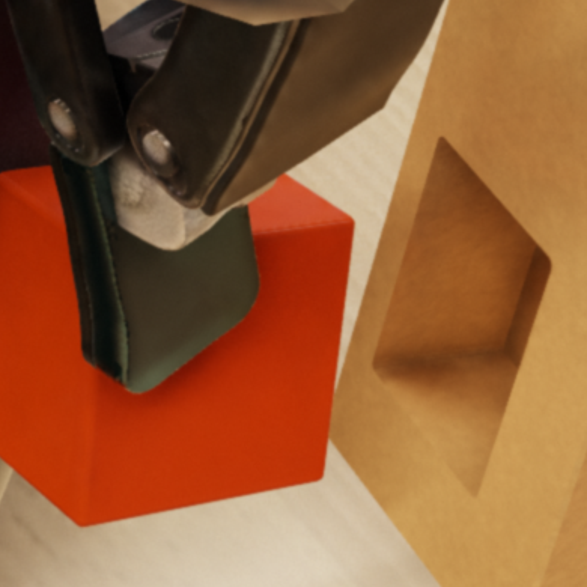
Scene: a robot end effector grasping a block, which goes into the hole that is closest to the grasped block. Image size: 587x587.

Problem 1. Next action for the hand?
Swing the block's back end 2 degrees toward the top of the picture and 3 degrees further from the camera, pivoting on its leading end. Roll it 13 degrees clockwise, as seen from its back end. Shift the block 3.5 mm toward the bottom of the picture and 6.8 mm nearer to the camera. Then guide it straight in.

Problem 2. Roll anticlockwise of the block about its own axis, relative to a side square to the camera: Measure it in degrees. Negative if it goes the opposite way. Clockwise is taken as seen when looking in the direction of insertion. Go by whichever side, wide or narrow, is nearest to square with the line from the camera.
-28

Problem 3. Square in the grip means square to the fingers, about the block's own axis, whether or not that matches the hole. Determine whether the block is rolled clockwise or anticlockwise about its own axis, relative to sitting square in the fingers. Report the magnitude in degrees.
7 degrees anticlockwise

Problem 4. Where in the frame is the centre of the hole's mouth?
(457, 317)

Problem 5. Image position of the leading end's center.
(283, 310)

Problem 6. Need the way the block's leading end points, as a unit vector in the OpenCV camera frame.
[0.78, -0.14, 0.60]

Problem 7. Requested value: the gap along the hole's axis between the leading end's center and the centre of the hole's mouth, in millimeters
22.0

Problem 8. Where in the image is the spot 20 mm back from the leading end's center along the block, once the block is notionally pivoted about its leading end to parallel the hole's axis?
(144, 326)

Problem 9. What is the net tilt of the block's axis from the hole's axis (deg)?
4
